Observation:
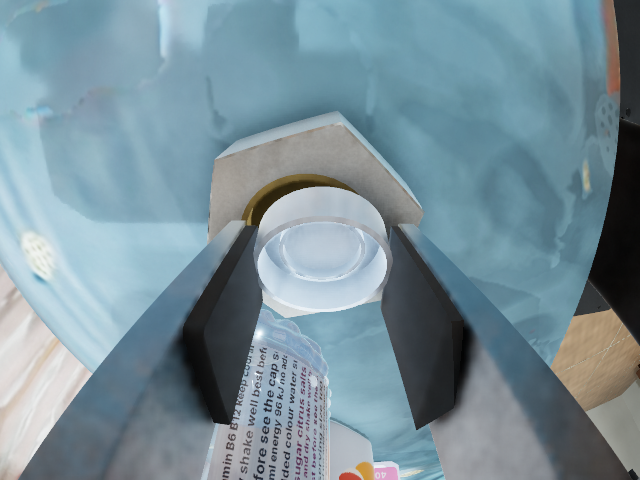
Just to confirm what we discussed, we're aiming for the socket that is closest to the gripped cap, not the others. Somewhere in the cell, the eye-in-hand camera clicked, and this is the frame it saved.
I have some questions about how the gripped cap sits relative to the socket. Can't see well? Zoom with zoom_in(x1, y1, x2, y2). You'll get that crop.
zoom_in(200, 80, 460, 340)
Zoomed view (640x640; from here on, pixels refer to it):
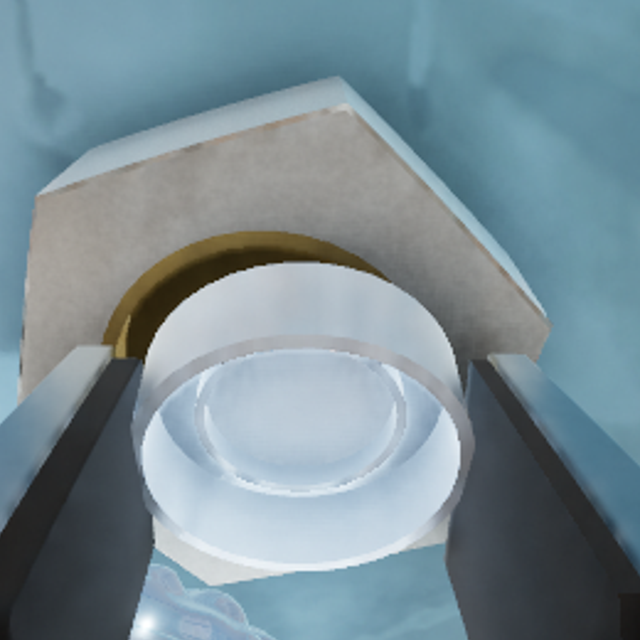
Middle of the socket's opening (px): [264, 392]
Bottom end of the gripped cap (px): [300, 390]
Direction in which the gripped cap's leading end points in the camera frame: [0.00, -0.67, 0.74]
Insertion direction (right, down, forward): [0.02, -0.53, 0.85]
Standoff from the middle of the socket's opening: 5 mm
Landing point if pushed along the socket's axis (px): [300, 367]
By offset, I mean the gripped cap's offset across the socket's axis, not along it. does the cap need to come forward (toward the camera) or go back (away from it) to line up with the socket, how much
back, 4 mm
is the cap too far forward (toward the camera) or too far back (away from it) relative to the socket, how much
too far forward, 4 mm
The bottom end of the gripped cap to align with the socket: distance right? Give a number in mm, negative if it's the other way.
-4
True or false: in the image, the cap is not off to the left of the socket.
True
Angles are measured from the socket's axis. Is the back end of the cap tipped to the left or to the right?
right
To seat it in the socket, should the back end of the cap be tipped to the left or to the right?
left
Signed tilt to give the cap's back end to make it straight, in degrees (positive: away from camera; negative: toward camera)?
-10.4°
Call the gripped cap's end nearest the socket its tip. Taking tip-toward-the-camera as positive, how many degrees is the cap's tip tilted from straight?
10.4 degrees
